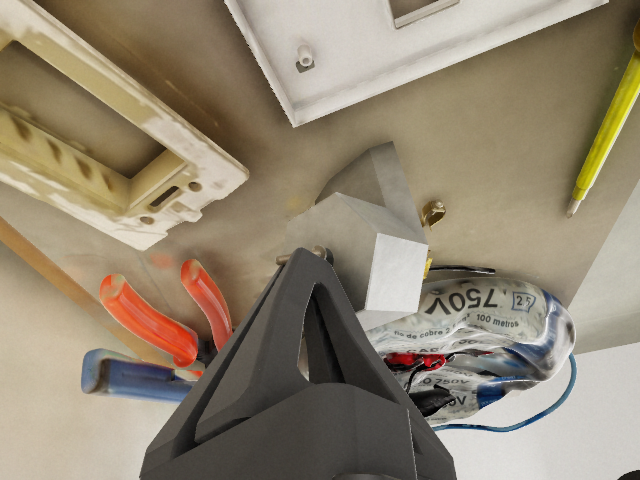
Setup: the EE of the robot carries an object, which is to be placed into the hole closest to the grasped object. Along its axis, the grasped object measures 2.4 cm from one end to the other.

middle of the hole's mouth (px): (322, 261)
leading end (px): (321, 253)
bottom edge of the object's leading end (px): (320, 261)
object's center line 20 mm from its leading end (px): (285, 259)
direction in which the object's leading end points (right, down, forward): [0.60, -0.08, 0.79]
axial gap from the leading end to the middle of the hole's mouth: 1.3 mm
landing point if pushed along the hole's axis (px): (323, 253)

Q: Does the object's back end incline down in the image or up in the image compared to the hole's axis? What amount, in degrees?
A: down, 12°

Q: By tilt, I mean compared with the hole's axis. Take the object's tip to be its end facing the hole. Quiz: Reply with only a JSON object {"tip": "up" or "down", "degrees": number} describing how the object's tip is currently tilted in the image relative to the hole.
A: {"tip": "up", "degrees": 12}

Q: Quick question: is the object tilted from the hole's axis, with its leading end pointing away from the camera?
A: yes

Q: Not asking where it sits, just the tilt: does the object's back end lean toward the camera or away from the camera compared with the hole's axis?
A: toward

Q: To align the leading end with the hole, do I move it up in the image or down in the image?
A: down

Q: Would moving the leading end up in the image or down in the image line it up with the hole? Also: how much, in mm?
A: down, 2.9 mm
